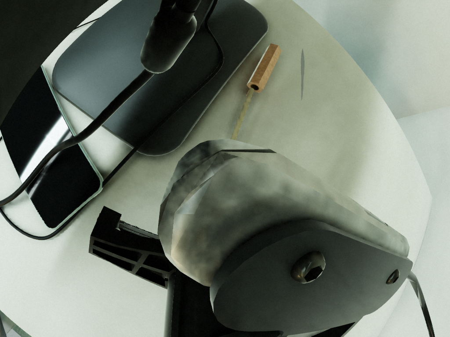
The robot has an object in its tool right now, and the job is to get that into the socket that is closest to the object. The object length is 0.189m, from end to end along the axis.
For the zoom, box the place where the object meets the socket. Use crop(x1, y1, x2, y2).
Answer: crop(200, 50, 300, 150)
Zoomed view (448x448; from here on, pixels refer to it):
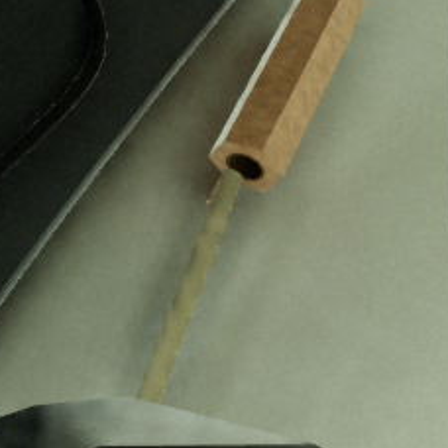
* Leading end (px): (233, 174)
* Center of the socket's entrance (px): (245, 167)
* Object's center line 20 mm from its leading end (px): (203, 252)
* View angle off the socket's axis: 55°
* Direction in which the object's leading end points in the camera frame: [0.35, -0.93, 0.11]
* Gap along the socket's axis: 3 mm
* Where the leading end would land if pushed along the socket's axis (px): (237, 165)
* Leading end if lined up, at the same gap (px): (240, 176)
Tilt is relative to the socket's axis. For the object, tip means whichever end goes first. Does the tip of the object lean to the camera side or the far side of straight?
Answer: It leans to the camera side, by 5°.
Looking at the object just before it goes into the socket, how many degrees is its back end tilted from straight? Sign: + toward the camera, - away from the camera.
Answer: -5°
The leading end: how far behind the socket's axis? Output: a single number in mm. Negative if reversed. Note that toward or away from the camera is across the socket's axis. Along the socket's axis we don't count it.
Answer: 1
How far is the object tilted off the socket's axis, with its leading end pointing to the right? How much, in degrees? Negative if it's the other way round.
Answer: -5
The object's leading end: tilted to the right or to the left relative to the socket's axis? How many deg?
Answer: Left, 5°
